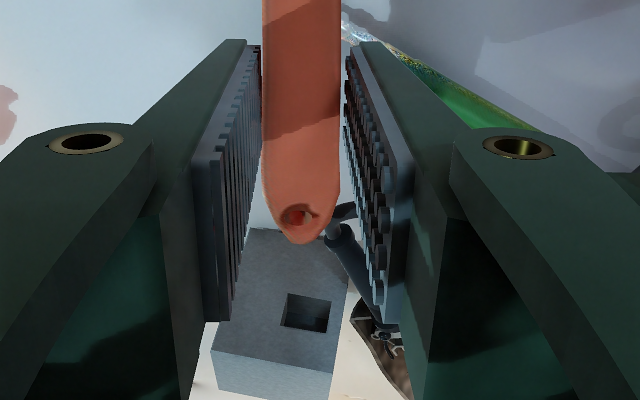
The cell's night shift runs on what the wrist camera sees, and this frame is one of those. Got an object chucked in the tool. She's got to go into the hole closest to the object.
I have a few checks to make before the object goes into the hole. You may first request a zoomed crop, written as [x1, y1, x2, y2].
[110, 40, 470, 400]
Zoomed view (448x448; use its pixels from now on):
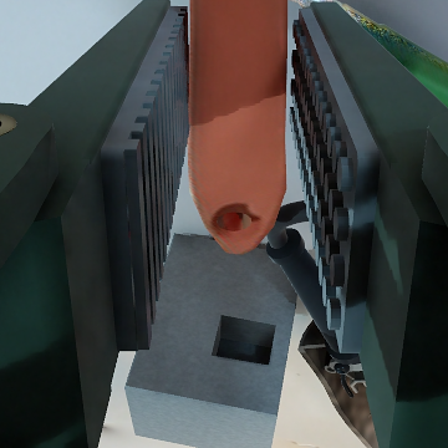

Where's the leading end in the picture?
(236,232)

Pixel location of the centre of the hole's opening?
(244,339)

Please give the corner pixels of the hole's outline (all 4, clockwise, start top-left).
(221,314), (276,325), (268,366), (211,355)

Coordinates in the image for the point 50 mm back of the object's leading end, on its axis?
(246,92)

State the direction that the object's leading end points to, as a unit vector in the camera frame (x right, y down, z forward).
[-0.07, 0.56, 0.83]

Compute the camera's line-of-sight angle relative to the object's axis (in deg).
31°

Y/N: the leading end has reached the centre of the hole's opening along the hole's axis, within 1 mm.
no

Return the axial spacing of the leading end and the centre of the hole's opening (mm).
55 mm

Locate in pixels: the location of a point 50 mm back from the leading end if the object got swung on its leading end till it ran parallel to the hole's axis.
(244,75)

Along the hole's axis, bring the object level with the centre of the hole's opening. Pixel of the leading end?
(231,339)

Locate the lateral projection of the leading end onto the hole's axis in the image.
(253,233)

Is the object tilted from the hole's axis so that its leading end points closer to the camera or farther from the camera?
farther

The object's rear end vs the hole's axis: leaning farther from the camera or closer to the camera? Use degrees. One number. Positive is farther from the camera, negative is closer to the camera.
-5

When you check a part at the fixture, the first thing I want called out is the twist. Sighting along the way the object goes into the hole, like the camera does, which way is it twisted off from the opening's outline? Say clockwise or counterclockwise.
counterclockwise

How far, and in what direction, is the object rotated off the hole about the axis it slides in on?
12 degrees counterclockwise

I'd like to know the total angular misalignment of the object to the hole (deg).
5°
